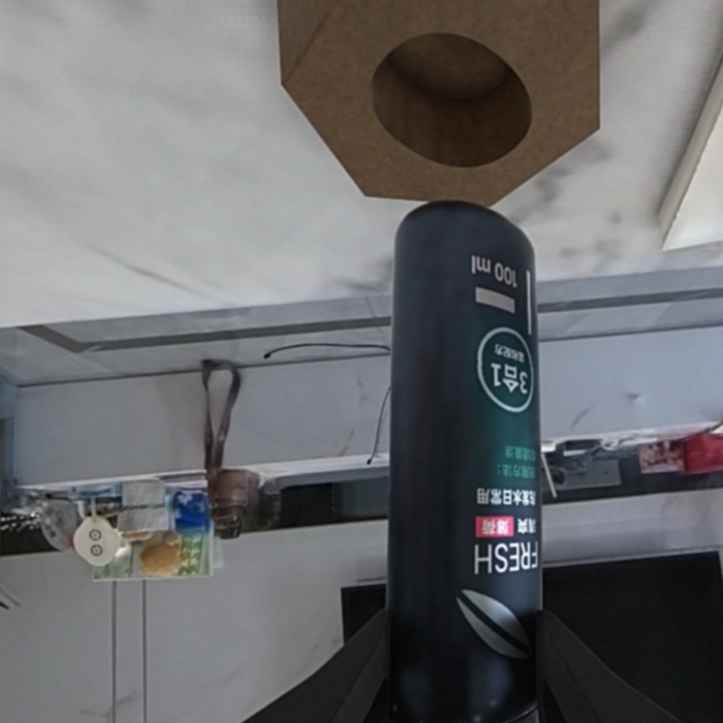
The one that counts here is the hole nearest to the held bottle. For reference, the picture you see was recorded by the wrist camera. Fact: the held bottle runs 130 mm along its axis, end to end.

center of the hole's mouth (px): (454, 110)
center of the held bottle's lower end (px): (467, 236)
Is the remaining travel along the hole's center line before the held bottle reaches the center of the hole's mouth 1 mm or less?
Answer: no
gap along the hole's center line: 30.9 mm
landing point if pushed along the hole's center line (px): (456, 127)
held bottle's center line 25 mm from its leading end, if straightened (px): (476, 330)
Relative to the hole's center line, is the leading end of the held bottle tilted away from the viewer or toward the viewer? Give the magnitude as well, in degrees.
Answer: 1° toward
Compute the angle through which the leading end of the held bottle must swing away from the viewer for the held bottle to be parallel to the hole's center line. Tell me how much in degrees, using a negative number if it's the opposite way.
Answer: 1
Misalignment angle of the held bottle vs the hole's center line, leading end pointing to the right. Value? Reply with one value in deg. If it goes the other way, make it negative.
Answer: 5
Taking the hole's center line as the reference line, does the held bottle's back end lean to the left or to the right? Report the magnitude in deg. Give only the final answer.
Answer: 5° left
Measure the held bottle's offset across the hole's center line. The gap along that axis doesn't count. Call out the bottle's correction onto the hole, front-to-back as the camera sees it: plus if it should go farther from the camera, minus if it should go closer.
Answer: -5.1 mm
